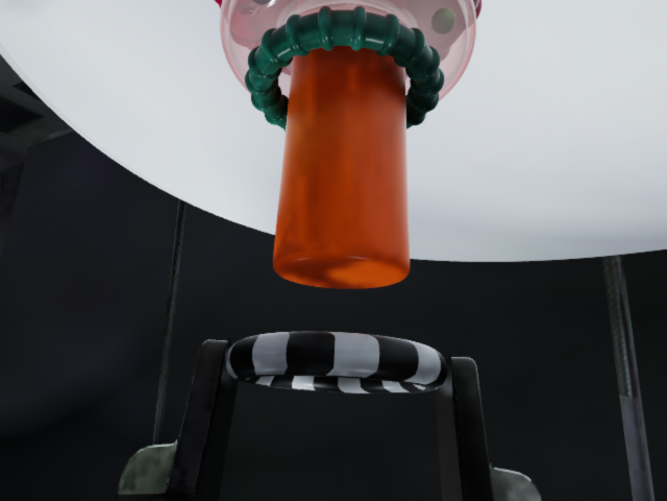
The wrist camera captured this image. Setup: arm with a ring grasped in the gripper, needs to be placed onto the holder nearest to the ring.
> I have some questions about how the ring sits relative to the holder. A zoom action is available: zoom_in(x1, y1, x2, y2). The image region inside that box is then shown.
zoom_in(150, 151, 500, 501)
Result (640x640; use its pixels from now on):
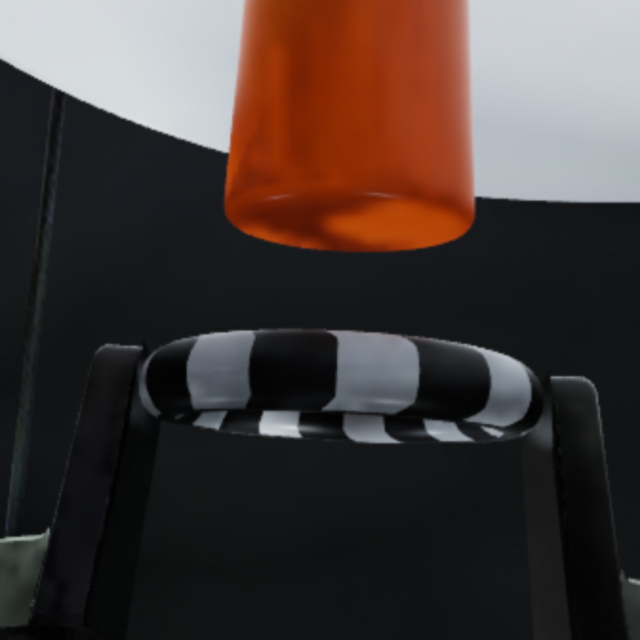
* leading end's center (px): [343, 360]
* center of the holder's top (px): [348, 232]
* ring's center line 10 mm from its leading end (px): [340, 428]
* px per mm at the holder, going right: 6.2
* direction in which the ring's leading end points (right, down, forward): [0.06, -0.93, 0.35]
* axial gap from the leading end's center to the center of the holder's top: 20.4 mm
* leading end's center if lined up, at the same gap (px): [343, 361]
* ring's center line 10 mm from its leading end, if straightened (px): [341, 428]
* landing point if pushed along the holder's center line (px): [348, 232]
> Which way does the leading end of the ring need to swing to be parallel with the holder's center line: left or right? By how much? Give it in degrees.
1° left
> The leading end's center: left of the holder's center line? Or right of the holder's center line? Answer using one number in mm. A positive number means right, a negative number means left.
0.0
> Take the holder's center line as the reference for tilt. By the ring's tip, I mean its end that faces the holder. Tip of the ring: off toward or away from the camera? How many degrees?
Away, 5°
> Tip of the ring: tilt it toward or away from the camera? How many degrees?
Toward, 5°
